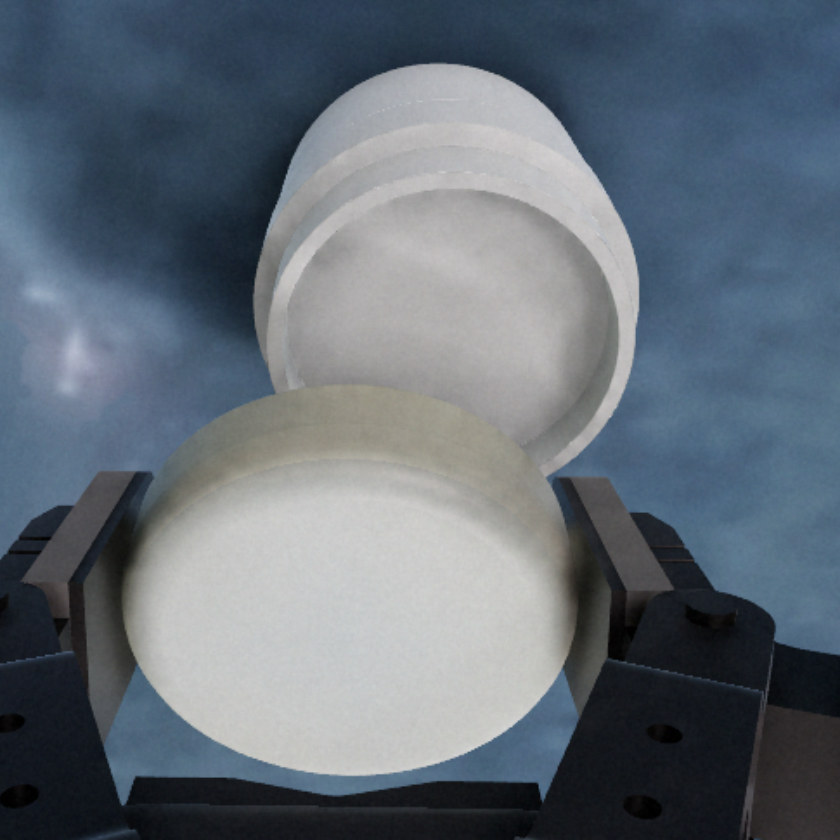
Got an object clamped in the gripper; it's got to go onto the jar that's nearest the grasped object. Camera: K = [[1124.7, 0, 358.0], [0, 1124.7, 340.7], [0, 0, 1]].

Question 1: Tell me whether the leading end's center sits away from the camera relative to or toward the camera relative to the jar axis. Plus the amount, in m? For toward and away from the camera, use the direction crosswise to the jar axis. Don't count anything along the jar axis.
away, 0.0282 m

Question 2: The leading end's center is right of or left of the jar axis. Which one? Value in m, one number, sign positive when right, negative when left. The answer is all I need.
-0.0128

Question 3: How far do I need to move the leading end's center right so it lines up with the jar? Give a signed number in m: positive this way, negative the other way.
0.0128

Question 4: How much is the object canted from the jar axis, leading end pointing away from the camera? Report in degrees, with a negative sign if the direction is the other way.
-6
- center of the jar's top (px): [449, 349]
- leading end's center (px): [351, 560]
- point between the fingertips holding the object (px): [352, 549]
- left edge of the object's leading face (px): [137, 564]
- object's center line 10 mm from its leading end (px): [349, 618]
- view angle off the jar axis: 26 deg
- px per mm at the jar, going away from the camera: 7.5
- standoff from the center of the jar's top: 0.0034 m
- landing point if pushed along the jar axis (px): [351, 544]
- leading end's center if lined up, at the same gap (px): [451, 362]
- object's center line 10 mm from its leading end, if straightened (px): [348, 611]
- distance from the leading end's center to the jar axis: 0.0309 m
